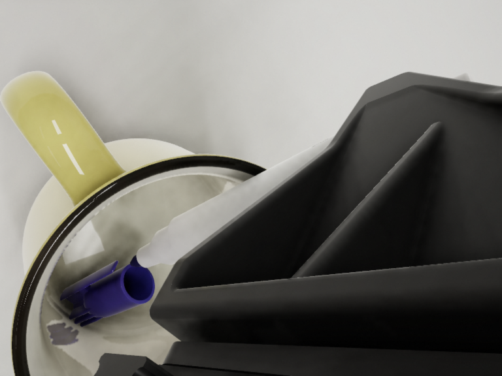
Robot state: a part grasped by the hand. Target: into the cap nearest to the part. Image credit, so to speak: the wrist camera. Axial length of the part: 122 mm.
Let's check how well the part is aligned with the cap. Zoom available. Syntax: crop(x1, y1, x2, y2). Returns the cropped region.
crop(40, 180, 200, 340)
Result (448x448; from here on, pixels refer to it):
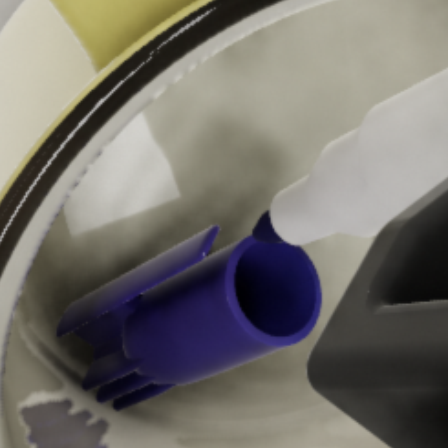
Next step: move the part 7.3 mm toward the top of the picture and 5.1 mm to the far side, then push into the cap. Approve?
No. That move goes the wrong way. Move the part 7.3 mm toward the bottom of the picture and 5.1 mm to the far side. Then guide it straight in.
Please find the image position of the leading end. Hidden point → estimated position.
(256, 235)
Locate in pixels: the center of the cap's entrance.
(276, 287)
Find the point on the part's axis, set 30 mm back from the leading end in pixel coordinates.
(417, 158)
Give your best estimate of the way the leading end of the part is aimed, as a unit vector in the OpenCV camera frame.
[-0.76, 0.38, 0.53]
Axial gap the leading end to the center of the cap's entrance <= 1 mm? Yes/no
no
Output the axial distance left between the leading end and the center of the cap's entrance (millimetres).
6.7 mm
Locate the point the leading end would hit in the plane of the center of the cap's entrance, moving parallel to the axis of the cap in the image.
(225, 250)
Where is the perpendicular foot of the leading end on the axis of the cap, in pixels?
(307, 273)
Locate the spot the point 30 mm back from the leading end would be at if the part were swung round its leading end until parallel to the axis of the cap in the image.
(414, 157)
